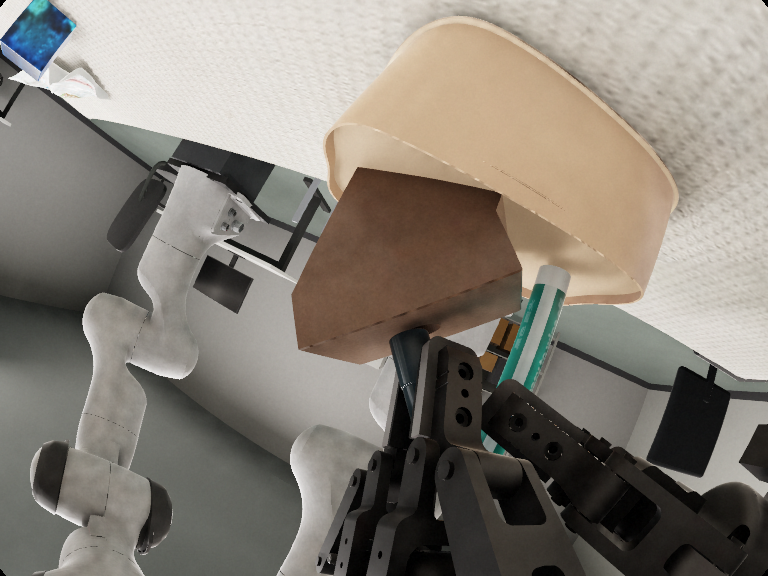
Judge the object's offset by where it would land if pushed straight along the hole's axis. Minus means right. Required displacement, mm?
-5.4 mm
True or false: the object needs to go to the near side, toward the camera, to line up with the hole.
False
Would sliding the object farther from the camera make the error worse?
No
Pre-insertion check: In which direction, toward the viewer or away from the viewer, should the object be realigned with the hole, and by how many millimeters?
Away from the viewer, 8.2 mm
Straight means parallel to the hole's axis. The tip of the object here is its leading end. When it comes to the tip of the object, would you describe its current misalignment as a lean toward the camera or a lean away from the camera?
Away
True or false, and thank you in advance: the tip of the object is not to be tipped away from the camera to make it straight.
True
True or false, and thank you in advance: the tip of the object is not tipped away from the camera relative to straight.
False
